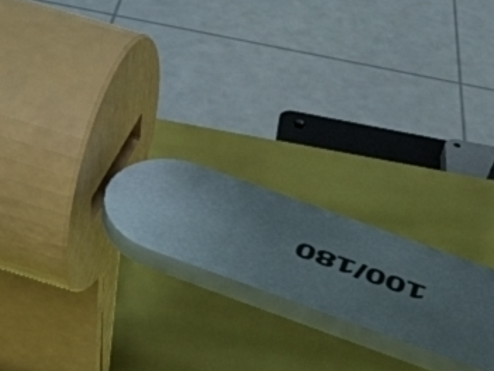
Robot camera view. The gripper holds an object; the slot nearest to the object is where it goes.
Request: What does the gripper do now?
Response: Swing the object's rear end 3° up in the image, pivoting on its leading end. Shift the object 0.35 cm up in the image and 1.11 cm away from the camera. Then push it straight in.
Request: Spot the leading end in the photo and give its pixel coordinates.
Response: [108, 190]
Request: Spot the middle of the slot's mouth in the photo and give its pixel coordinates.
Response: [117, 167]
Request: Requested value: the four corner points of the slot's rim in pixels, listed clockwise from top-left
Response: [142, 112], [139, 139], [90, 226], [91, 198]
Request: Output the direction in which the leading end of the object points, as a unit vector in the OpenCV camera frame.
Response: [-0.94, -0.34, 0.07]
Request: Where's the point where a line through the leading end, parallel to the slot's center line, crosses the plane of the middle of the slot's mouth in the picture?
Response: [91, 185]
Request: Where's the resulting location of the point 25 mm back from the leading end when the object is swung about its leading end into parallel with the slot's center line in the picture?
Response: [280, 242]
